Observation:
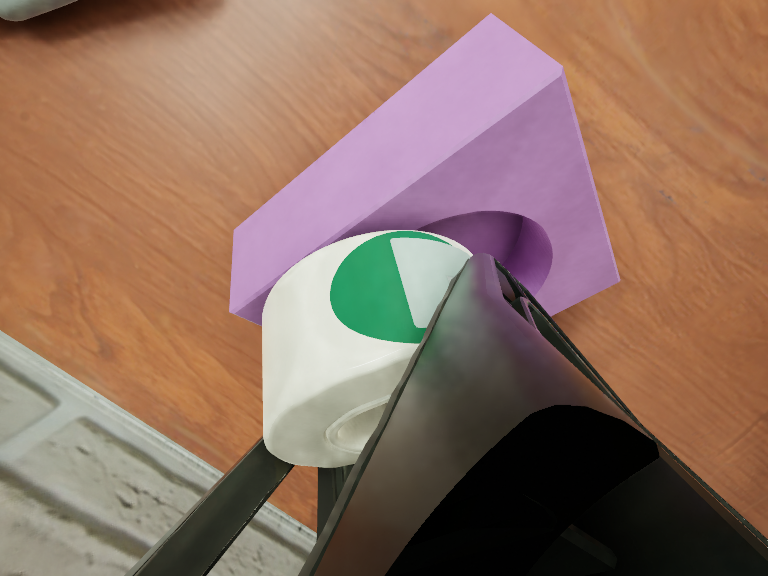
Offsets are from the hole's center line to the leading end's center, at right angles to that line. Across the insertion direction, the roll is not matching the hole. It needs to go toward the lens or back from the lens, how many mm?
Back from the lens, 8 mm.
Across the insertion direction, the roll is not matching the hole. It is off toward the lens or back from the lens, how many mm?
Toward the lens, 8 mm.
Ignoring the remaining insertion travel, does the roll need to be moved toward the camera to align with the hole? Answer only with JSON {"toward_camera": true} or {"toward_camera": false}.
{"toward_camera": false}
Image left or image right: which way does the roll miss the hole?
Image left
